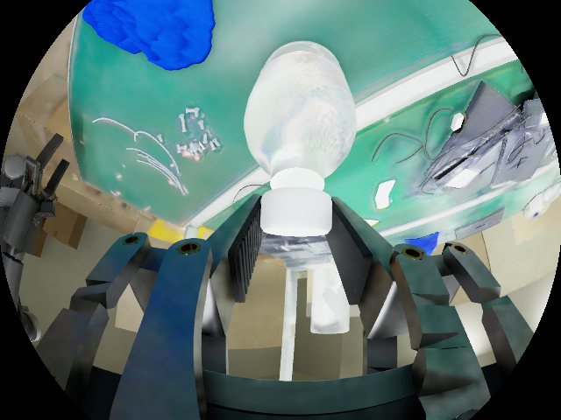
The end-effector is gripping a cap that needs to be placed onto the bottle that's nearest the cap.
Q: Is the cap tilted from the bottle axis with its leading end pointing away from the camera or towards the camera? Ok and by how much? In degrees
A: 15° towards
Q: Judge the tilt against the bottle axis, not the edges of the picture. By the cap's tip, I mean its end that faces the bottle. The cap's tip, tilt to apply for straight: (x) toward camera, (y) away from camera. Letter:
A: y
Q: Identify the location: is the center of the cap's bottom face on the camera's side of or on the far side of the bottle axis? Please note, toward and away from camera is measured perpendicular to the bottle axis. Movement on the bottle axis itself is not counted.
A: Camera's side
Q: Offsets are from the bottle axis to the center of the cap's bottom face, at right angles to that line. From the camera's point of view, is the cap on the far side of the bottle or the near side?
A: The near side
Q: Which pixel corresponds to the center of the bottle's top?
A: [297, 185]
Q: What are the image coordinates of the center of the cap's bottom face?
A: [296, 199]
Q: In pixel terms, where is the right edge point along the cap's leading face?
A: [331, 200]
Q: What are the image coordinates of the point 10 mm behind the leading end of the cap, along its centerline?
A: [296, 218]
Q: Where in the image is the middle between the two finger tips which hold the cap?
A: [295, 213]
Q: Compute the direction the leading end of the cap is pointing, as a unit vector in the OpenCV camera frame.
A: [0.04, -0.97, 0.25]
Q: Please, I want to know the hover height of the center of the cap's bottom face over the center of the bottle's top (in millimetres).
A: 10.8
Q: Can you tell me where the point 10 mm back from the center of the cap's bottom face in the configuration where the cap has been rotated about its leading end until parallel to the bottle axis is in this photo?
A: [296, 216]
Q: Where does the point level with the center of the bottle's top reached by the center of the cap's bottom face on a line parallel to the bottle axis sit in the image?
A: [296, 182]
